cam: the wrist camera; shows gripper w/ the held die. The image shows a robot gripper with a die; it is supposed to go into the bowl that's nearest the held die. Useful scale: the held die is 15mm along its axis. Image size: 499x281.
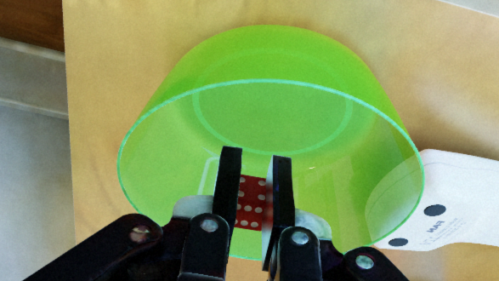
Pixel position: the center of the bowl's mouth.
(268, 192)
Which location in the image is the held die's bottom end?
(247, 188)
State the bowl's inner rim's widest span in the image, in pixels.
302 px
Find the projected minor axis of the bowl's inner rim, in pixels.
176 px
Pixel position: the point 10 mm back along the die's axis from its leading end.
(246, 207)
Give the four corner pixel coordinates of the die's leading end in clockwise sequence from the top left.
(232, 171), (270, 178), (262, 205), (226, 199)
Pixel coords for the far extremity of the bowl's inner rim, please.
(261, 259)
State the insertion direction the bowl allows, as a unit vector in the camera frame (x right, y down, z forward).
[0.06, -0.81, 0.58]
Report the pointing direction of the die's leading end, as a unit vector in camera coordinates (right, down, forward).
[0.02, -0.65, 0.76]
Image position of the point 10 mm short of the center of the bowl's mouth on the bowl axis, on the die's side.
(267, 214)
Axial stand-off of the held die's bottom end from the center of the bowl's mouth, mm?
3.3 mm
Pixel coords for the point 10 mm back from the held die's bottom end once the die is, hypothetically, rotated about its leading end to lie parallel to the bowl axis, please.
(245, 211)
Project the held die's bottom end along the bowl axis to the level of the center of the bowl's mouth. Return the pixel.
(248, 181)
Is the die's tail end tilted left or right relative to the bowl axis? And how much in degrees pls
Right, 1°
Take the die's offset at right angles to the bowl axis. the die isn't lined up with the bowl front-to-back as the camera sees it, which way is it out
forward, toward the camera
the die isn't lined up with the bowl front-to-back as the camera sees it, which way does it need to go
back, away from the camera
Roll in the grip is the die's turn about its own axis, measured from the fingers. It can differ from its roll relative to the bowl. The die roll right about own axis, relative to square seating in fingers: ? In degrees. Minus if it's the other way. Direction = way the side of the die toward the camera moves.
+2
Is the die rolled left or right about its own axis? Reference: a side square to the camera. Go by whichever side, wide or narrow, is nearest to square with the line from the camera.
Right
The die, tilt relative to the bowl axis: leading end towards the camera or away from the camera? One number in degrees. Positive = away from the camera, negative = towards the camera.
+14
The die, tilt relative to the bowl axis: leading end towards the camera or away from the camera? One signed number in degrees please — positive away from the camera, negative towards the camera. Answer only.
+14
